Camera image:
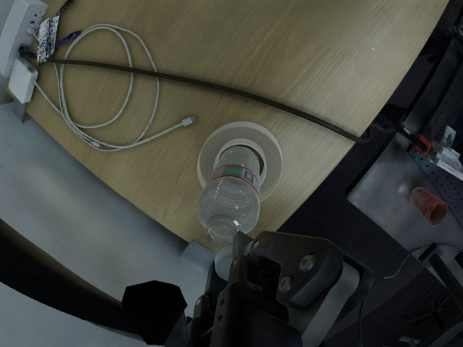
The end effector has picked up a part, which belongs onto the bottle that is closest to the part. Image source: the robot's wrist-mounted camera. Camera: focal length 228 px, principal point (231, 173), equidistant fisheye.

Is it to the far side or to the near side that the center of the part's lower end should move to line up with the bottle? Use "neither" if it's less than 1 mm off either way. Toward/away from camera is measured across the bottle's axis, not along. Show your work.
Leading end at (233, 258), bottle at (221, 237)
Gap along the axis ≈ 26.8 mm
Pushed straight on, it lands at (237, 237)
Its miss has a component of 3.3 px to the near side
Scale that way ≈ 0.94 px/mm
Offset = 3.3 / 0.94 = 3.5 mm
Answer: Far side

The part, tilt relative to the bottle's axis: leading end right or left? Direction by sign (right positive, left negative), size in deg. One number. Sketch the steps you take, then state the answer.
Leading end at (233, 258)
10 mm back along its center line: (234, 266)
If it were straight, that would be at (232, 268)
The difference has a component of 1.7 px right
At about 1.45 px/mm, that's 1.7 / 1.45 = 1.2 mm
Its back end leans asin(1.2 / 10) = 7° that way, so its leading end points left
Answer: -7

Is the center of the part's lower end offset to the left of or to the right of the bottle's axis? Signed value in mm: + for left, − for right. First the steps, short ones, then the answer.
Leading end at (233, 258), bottle at (221, 237)
Gap along the axis ≈ 26.8 mm
Pushed straight on, it lands at (237, 237)
Its miss has a component of 15.5 px right
Scale that way ≈ 1.21 px/mm
Offset = 15.5 / 1.21 = 12.8 mm
Answer: -12.8

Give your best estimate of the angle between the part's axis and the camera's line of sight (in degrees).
36°

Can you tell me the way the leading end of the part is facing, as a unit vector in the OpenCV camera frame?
[-0.03, -0.25, 0.97]
